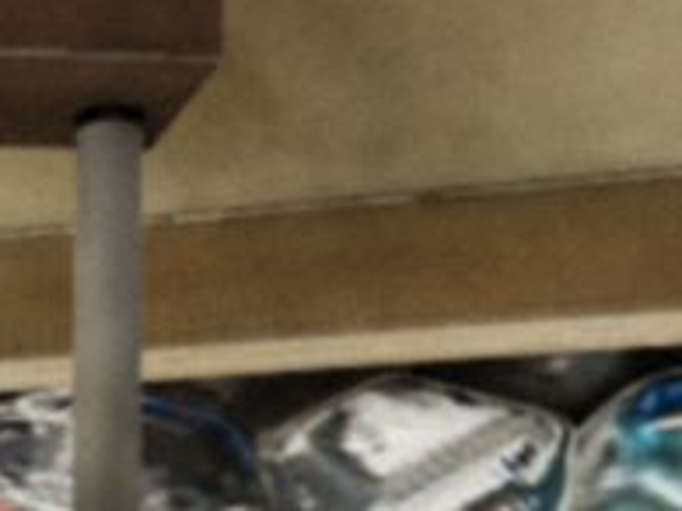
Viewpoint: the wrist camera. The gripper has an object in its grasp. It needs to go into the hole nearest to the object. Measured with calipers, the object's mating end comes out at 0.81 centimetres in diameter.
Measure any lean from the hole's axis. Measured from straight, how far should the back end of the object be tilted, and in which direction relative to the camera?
4°, away from the camera

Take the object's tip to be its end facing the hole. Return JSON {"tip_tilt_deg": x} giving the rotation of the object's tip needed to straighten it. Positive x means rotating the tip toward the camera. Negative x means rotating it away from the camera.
{"tip_tilt_deg": 4}

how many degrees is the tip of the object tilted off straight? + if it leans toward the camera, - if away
-4°
